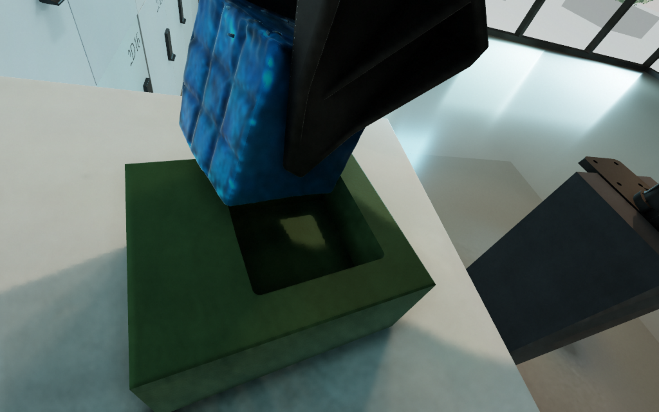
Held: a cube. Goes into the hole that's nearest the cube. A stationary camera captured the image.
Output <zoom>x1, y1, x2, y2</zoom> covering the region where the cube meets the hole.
<zoom>100, 0, 470, 370</zoom>
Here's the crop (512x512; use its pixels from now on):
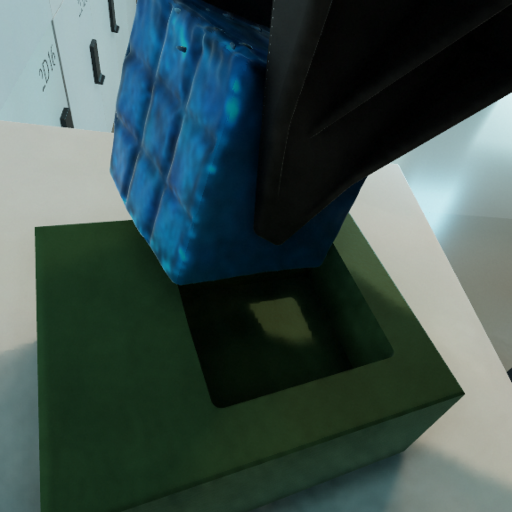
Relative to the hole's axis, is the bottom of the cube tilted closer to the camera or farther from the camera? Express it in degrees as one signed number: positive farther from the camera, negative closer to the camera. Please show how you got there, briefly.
If it were straight, the cube would be seen about 49° from end-on
It's seen about 61° from end-on
Its rear end leans 61 - 49 = 12° farther from the camera, so its bottom points closer to the camera
Answer: -12
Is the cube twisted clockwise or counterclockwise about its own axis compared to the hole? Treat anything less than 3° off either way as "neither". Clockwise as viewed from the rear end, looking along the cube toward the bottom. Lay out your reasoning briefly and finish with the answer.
Across its bottom, its midline runs from [132, 221] to [281, 223]
Matched to the hole, that would run from [128, 212] to [287, 231]
So it's rolled about 10° counterclockwise
Answer: counterclockwise
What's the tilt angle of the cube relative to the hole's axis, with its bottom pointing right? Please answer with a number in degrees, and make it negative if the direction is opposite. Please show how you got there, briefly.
Bottom at [217, 223]
30 mm back along its center line: [243, 144]
If it were straight, that would be at [223, 148]
The difference has a component of 17.5 px right
At about 3.34 px/mm, that's 17.5 / 3.34 = 5.2 mm
Its rear end leans asin(5.2 / 30) = 10° that way, so its bottom points left
Answer: -10
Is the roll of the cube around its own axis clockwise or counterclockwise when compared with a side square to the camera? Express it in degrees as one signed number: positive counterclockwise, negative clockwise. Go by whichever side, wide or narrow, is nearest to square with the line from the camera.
35
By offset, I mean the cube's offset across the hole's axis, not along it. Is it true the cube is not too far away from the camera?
No
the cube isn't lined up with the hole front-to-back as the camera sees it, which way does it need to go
forward, toward the camera
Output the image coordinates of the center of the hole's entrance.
[279, 298]
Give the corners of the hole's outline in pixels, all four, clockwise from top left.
[166, 241], [323, 226], [399, 359], [210, 410]
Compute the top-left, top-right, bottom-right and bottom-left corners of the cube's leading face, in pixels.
[102, 170], [245, 183], [324, 272], [170, 286]
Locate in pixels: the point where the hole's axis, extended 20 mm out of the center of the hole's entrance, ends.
[290, 259]
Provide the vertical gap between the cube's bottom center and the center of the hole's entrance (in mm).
10.9 mm
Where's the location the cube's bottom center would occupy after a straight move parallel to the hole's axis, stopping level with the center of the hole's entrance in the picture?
[215, 245]
